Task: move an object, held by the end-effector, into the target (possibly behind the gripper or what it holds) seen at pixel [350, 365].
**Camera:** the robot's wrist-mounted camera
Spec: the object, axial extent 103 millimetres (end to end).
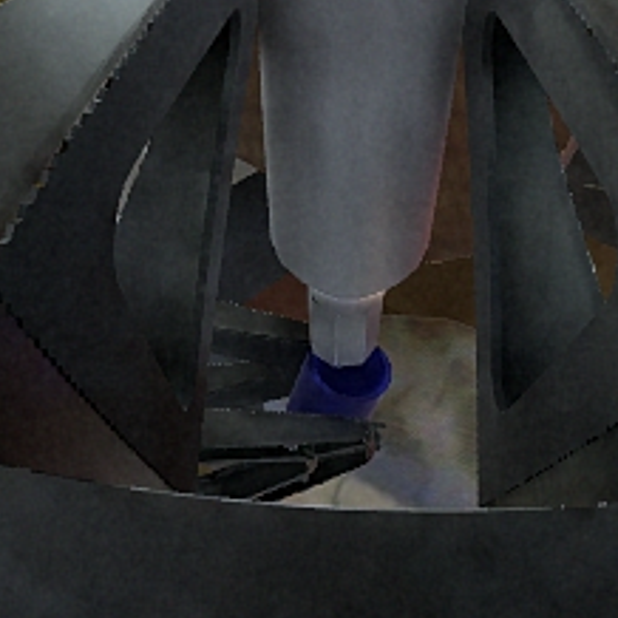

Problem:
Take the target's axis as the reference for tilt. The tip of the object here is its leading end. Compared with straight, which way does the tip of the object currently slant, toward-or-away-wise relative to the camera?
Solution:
Away from the camera

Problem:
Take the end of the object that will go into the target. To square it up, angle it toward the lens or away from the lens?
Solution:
Toward the lens

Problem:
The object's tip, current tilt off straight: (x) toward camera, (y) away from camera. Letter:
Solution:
y

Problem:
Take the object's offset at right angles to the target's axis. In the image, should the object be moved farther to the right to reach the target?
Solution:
Yes

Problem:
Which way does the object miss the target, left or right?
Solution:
left

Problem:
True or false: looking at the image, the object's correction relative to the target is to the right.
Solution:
True

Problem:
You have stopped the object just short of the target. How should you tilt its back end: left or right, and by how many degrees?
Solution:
Right, 12°
